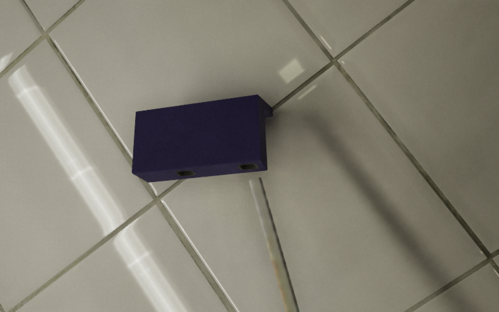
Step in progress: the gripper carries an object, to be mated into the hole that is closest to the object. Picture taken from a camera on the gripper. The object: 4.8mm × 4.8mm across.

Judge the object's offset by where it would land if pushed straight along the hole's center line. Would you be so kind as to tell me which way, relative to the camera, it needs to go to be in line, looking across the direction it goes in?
Toward the camera
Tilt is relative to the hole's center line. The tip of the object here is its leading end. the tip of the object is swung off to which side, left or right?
left
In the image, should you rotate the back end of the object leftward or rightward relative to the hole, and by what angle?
Leftward, 13°
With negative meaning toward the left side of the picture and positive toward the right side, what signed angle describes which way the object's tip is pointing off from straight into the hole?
-13°
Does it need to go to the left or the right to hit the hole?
left
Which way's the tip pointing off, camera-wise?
Away from the camera.
